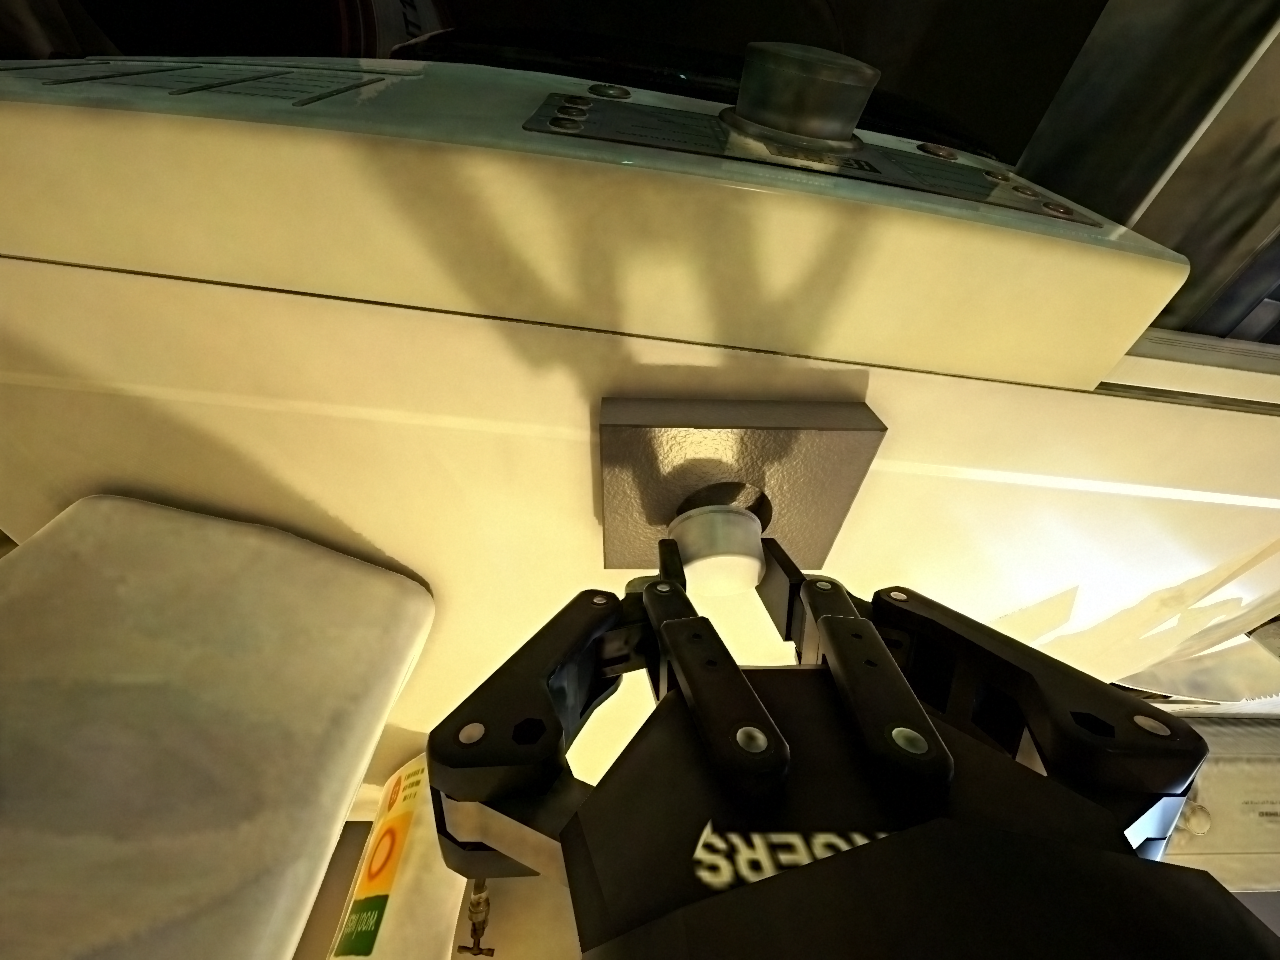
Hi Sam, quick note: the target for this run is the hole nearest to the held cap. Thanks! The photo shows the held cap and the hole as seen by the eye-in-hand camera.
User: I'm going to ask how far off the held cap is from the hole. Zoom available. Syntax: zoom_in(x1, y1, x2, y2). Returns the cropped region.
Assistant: zoom_in(620, 410, 810, 600)
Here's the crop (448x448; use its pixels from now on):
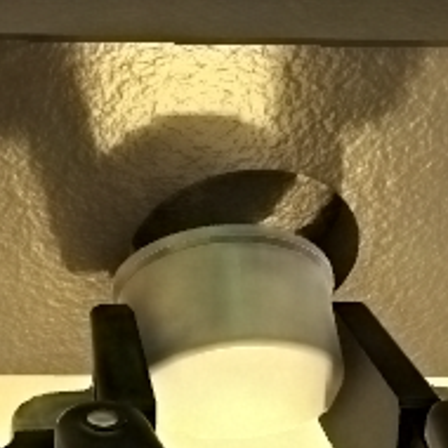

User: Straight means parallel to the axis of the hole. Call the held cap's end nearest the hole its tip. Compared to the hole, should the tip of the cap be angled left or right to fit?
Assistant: Left.

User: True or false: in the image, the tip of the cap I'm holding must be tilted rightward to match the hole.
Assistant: False

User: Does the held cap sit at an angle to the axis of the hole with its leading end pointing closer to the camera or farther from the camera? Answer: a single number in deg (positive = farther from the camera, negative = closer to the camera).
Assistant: -11

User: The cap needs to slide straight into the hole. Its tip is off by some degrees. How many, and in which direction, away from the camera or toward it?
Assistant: 11 degrees, toward the camera.

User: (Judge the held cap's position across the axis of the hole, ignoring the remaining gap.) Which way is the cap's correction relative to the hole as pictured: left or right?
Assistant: Right

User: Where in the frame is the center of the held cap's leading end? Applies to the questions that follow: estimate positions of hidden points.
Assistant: [220, 286]

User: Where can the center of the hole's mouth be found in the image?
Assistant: [243, 256]

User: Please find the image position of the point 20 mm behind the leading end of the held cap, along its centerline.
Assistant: [234, 393]

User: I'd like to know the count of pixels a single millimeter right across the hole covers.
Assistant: 5.8

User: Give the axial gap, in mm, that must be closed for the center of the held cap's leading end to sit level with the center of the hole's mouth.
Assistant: 6 mm

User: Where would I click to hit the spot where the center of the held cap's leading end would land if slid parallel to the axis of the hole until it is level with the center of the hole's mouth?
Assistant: [214, 261]
